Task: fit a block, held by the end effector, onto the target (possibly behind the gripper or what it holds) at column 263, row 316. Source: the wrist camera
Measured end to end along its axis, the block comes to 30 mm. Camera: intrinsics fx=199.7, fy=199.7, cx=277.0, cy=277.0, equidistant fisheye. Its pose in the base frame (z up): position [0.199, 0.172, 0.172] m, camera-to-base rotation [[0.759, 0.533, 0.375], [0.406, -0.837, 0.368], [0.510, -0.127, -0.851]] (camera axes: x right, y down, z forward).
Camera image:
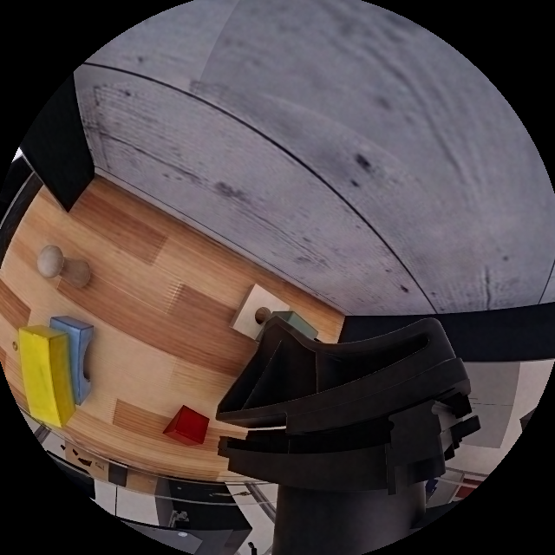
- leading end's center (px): (276, 335)
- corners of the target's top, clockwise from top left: (255, 283), (290, 305), (271, 347), (232, 327)
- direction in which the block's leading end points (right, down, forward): [-0.51, 0.14, 0.85]
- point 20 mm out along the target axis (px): (274, 317)
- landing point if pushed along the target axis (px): (265, 332)
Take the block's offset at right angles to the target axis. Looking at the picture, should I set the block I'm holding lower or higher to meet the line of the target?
higher
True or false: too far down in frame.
True
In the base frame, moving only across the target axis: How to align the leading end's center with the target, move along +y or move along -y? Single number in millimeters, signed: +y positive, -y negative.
12.0
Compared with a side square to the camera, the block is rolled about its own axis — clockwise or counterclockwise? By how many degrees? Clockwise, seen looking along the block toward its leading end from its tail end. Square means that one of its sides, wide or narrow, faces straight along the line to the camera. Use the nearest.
21.8° clockwise
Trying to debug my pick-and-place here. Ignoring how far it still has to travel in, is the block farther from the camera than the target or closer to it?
Farther
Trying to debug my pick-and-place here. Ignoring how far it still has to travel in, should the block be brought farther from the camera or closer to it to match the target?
Closer
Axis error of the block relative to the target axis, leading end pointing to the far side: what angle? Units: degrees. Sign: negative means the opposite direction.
0.4
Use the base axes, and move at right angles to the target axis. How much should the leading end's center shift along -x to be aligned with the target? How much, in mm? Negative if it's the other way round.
8.8
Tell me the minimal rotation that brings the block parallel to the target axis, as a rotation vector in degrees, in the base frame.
[1, 1, 0]
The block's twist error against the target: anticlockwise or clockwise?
The twist error is clockwise.
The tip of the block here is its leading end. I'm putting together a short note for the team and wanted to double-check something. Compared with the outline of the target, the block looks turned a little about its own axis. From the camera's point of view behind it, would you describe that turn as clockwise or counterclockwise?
Clockwise
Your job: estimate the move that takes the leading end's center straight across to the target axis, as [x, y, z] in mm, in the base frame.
[-8.8, 12.0, 0.0]
